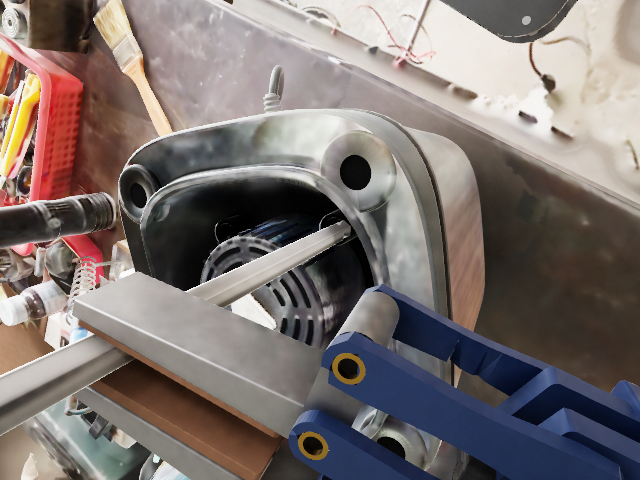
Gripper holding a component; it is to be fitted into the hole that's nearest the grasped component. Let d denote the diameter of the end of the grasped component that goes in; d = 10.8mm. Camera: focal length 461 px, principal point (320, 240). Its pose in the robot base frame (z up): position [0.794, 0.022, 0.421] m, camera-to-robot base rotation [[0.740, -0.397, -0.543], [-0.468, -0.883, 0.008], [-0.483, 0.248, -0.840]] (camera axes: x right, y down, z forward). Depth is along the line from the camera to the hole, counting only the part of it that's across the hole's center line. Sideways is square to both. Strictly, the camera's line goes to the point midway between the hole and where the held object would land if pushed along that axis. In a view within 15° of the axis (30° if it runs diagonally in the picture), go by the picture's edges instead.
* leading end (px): (344, 228)
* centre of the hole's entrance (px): (333, 230)
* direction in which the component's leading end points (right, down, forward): [0.38, -0.19, 0.91]
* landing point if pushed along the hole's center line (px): (346, 227)
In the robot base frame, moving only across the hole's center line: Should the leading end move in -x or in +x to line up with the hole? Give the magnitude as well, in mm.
-x, 8 mm
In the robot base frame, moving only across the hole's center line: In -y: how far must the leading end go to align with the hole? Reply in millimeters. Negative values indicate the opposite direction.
-2
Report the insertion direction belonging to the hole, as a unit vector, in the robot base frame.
[0.00, 0.00, -1.00]
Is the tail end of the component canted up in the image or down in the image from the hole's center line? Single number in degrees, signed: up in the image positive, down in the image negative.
0
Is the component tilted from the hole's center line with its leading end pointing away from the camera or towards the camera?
away
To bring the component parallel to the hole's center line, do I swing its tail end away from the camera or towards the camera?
away
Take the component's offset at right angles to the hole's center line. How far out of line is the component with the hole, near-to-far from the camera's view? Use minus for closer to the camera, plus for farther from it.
-8 mm
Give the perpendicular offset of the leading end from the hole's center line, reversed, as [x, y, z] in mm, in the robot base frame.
[-8.1, 2.3, 0.0]
